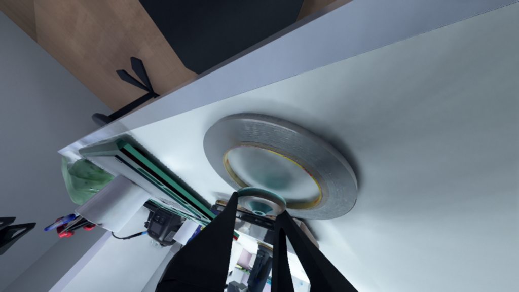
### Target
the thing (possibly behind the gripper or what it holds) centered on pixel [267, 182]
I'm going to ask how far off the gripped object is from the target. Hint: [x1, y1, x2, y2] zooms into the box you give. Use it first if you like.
[160, 30, 370, 240]
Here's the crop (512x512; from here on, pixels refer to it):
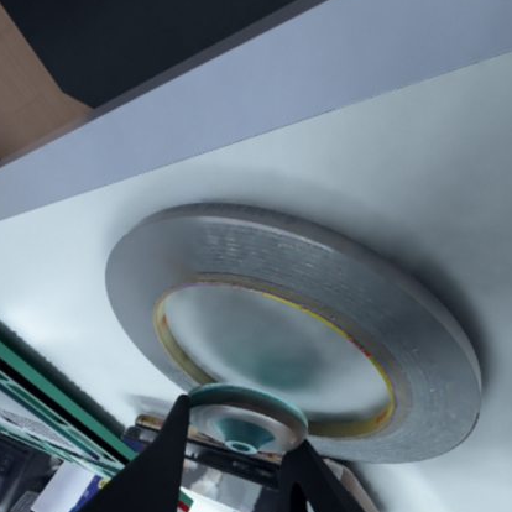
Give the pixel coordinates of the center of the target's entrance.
(261,372)
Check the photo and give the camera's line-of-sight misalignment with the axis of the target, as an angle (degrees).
64°
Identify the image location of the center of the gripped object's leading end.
(247,407)
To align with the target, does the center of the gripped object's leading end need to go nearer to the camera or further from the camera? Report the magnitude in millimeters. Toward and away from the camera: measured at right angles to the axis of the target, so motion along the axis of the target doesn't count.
Nearer, 17.9 mm
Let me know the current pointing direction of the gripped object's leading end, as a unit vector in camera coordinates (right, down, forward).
[0.23, -0.75, 0.62]
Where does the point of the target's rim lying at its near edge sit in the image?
(291,304)
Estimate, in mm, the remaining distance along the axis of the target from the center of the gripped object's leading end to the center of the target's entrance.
5.9 mm
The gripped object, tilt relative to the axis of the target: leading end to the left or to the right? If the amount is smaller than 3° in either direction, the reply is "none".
Left
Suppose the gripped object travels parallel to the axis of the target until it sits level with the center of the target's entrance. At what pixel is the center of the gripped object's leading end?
(253,393)
